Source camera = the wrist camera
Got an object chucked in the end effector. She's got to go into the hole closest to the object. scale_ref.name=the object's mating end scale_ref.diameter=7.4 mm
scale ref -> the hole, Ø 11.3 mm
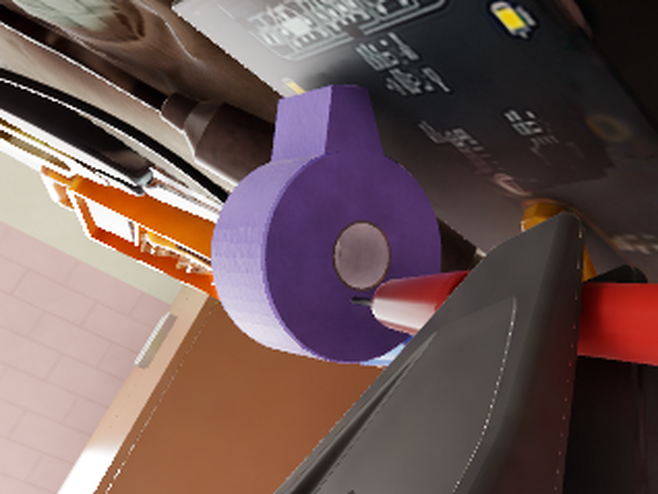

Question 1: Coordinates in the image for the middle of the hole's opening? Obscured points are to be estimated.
(362, 255)
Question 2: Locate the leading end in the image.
(351, 300)
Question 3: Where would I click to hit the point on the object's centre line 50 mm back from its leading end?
(551, 315)
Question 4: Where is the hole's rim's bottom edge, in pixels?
(359, 288)
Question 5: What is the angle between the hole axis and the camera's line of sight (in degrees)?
35°
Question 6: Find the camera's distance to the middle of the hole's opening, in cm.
12.5 cm
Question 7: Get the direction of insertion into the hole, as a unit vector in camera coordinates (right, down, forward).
[-0.71, 0.00, 0.71]
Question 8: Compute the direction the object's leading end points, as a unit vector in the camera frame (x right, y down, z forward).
[-0.60, 0.04, 0.80]
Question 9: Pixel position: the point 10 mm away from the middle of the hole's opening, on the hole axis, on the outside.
(398, 257)
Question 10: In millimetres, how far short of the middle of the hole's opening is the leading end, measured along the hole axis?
1.8 mm
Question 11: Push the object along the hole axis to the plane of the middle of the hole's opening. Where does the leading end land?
(345, 299)
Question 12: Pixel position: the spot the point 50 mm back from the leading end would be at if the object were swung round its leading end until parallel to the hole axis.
(593, 327)
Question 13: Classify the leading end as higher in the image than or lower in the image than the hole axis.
lower
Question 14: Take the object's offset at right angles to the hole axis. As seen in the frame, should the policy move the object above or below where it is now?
Above
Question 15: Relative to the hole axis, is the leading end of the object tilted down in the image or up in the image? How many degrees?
down, 1°
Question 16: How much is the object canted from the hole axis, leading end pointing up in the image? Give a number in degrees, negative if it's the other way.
-1
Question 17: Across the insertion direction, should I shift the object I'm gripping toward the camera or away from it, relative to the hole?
I should shift it away from the camera.
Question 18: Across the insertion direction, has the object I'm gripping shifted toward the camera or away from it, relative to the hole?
It has shifted toward the camera.
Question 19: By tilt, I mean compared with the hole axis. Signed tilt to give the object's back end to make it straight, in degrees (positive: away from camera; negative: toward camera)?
+8°
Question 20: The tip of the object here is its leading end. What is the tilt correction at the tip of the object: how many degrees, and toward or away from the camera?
8° toward the camera
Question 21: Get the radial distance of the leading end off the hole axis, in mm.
8.2 mm
